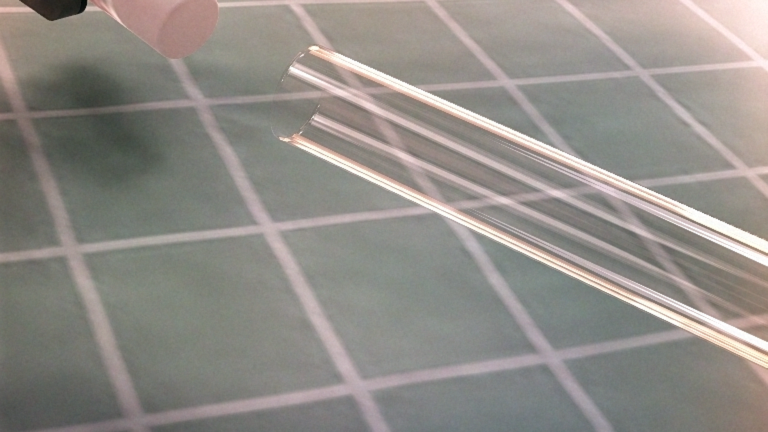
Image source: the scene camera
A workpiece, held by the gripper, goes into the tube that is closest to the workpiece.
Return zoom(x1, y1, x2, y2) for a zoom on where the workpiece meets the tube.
zoom(90, 0, 400, 310)
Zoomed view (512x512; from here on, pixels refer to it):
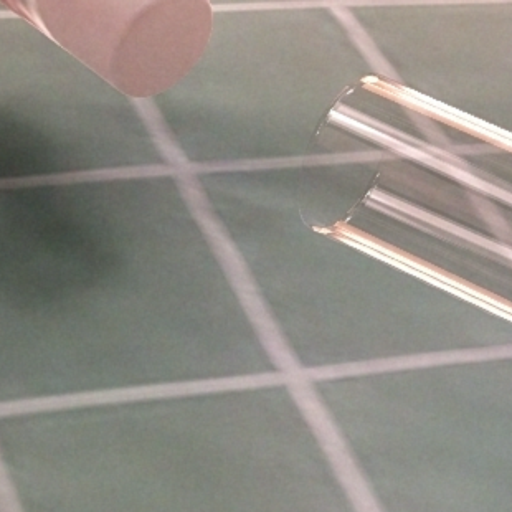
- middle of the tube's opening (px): (346, 152)
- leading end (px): (165, 46)
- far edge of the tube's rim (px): (377, 165)
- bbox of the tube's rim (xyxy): [300, 79, 390, 223]
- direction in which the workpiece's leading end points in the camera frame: [0.68, 0.59, -0.43]
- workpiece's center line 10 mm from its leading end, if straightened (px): (102, 17)
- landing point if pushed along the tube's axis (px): (370, 137)
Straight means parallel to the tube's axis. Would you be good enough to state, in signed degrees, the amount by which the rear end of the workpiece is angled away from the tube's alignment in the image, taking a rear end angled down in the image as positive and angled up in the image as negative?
-14°
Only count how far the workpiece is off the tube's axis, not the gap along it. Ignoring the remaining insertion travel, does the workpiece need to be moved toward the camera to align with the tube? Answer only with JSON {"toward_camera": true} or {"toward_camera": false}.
{"toward_camera": true}
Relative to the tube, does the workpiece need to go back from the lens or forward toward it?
Forward toward the lens, 4.3 mm.
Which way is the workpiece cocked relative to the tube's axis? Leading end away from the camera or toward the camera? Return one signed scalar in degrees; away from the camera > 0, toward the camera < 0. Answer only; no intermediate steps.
-6
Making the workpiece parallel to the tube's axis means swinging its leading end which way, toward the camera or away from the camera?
away
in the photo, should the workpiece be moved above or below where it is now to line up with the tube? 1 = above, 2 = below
2
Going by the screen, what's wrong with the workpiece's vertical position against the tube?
It's high
